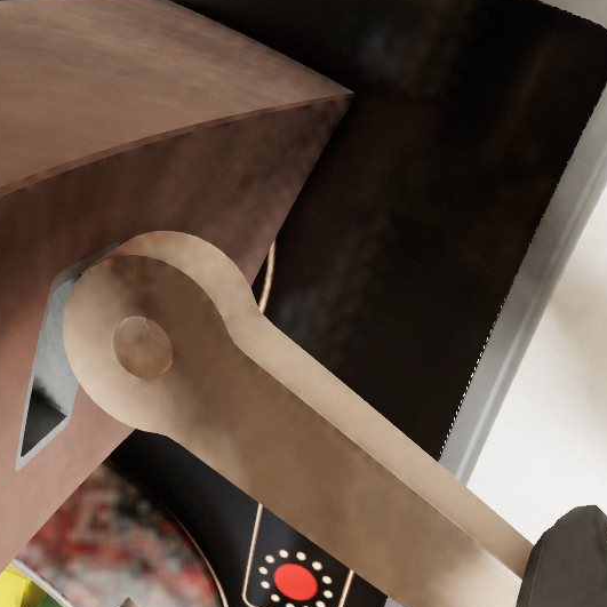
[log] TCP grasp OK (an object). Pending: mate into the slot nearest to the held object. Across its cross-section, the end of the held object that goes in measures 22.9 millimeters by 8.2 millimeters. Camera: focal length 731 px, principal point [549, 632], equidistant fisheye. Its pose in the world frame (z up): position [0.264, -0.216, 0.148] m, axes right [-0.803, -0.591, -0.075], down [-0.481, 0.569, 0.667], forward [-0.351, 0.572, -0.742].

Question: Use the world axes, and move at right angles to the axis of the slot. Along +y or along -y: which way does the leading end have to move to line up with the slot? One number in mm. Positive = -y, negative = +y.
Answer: -12.4

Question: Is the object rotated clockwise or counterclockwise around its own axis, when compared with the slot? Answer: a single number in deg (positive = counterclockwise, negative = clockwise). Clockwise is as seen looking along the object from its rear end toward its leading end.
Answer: 1

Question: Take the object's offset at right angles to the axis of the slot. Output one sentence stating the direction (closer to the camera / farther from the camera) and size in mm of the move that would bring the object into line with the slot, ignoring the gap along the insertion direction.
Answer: Move it 7.5 mm farther from the camera.

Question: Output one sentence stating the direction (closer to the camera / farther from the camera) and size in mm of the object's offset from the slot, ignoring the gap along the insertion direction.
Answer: The object is 7.5 mm closer to the camera.

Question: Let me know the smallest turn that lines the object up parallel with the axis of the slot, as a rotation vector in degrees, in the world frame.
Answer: [0, 4, 11]

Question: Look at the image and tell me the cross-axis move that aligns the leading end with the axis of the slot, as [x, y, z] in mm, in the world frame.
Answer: [0.0, 12.4, -0.3]

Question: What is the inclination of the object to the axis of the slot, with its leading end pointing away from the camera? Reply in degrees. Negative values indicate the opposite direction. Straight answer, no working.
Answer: -10

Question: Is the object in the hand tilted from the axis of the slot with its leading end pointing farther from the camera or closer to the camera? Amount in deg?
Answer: 10 deg closer

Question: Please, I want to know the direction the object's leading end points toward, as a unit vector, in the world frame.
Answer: [0.98, -0.19, 0.08]

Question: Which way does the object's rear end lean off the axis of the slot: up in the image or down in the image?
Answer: Down

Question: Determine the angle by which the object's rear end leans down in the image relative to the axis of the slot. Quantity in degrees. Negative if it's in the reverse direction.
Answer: 6

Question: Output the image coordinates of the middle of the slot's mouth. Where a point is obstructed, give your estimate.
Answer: [60, 360]

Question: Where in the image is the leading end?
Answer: [87, 277]

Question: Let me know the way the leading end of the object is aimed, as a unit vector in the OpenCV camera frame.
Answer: [-0.68, -0.53, -0.51]

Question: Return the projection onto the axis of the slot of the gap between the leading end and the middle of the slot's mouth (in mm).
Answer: 0.5

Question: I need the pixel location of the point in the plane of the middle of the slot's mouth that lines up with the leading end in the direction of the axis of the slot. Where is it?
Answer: [84, 275]

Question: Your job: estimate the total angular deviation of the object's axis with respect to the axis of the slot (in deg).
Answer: 12
